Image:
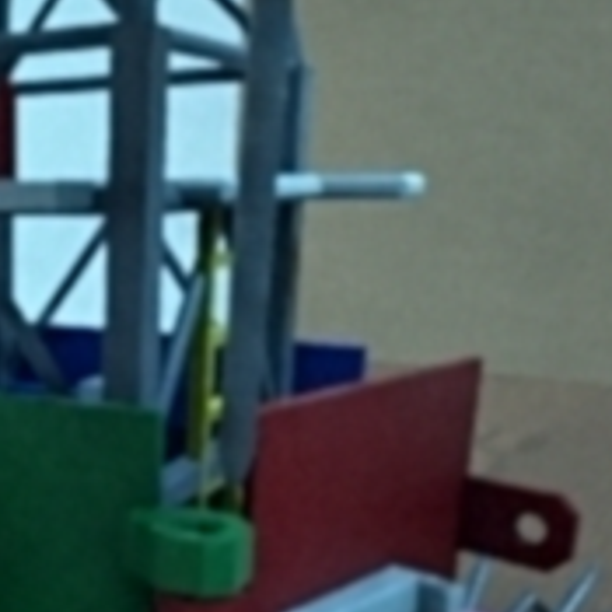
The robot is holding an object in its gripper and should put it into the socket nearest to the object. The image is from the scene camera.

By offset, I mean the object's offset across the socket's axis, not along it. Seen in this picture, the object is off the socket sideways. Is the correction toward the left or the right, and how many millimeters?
Toward the left, 5.1 mm
